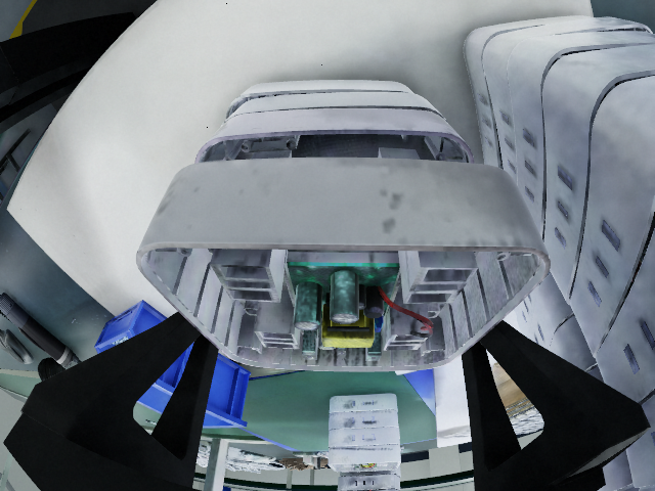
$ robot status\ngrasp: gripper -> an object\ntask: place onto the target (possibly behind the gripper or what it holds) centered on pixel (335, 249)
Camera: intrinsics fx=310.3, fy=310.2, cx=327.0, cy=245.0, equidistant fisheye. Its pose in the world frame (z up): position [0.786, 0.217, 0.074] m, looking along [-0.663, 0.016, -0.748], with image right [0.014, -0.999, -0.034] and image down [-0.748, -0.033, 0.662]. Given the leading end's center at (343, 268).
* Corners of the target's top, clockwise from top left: (183, 140), (483, 133), (431, 318), (244, 319)
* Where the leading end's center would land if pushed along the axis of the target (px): (342, 240)
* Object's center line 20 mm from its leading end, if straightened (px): (343, 317)
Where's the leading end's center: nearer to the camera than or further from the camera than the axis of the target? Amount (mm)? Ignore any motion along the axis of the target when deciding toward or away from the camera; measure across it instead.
Nearer, 4.5 mm
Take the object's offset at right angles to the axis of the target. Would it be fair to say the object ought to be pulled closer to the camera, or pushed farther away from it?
pushed
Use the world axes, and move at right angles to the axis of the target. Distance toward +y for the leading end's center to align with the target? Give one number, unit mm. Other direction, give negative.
2.6
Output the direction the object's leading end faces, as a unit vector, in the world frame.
[0.22, 0.00, -0.98]
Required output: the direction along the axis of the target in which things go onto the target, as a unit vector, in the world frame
[0.00, 0.00, -1.00]
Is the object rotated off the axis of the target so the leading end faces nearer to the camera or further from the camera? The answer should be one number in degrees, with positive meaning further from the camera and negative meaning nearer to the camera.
-13
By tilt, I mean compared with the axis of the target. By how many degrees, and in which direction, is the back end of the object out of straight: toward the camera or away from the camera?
13°, away from the camera
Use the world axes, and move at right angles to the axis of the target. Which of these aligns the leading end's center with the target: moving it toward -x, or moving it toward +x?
-x
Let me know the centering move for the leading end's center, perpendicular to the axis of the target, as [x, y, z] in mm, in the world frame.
[-4.6, 2.6, 0.0]
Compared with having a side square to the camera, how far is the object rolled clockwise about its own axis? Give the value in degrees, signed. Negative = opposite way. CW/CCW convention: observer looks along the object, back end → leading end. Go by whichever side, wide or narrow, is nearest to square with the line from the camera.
0
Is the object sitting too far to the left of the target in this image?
No
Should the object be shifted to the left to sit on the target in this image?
Yes
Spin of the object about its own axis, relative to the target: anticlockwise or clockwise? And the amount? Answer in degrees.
Clockwise, 1 degree
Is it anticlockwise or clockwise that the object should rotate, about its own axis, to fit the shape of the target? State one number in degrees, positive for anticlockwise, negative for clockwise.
1
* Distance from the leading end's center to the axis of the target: 5.3 mm
